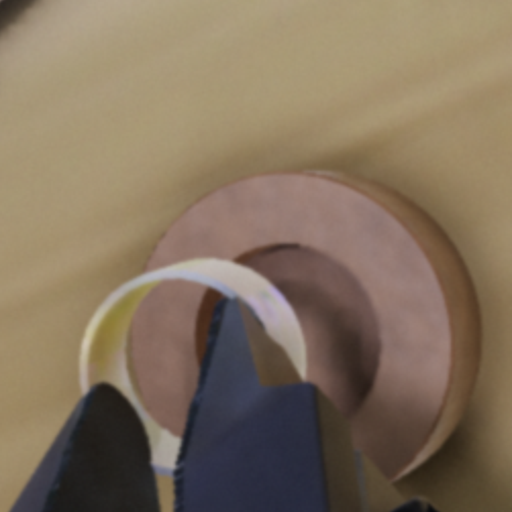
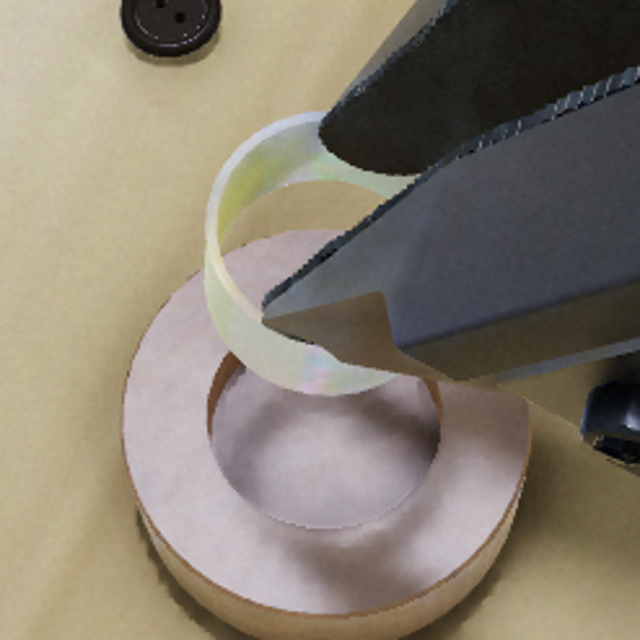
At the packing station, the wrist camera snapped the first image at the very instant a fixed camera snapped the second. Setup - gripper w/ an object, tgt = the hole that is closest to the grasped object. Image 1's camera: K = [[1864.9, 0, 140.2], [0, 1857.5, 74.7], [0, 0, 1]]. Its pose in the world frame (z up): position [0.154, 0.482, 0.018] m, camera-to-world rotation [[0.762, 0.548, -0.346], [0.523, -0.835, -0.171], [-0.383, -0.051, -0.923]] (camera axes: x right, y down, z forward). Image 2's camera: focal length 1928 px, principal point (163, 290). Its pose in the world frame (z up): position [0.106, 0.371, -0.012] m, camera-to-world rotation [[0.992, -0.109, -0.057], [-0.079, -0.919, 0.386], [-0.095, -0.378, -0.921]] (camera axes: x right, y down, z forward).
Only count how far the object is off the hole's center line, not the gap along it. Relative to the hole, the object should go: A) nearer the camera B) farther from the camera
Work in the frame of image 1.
B

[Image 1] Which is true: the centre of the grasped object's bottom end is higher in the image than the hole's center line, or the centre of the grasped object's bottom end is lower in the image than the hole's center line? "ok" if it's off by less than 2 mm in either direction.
ok

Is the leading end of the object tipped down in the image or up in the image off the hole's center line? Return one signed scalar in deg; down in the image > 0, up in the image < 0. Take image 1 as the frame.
-4

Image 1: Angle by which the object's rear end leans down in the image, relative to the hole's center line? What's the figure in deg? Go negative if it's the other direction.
4

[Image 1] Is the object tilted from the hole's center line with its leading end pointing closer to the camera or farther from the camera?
Farther

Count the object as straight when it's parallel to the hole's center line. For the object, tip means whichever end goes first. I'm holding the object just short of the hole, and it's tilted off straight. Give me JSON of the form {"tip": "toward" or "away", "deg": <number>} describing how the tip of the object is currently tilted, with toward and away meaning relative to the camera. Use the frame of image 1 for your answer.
{"tip": "away", "deg": 3}
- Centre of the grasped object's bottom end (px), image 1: (210, 356)
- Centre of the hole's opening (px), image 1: (285, 340)
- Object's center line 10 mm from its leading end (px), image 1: (179, 372)
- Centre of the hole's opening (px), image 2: (323, 414)
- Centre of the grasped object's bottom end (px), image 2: (325, 280)
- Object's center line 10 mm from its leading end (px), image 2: (334, 230)
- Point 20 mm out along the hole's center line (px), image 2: (319, 338)
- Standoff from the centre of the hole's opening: 29 mm
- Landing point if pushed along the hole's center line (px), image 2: (330, 397)
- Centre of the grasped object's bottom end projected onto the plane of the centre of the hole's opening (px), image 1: (298, 334)

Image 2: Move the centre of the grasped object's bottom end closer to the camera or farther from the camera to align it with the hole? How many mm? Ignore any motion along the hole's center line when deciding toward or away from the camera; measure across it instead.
Closer, 2 mm
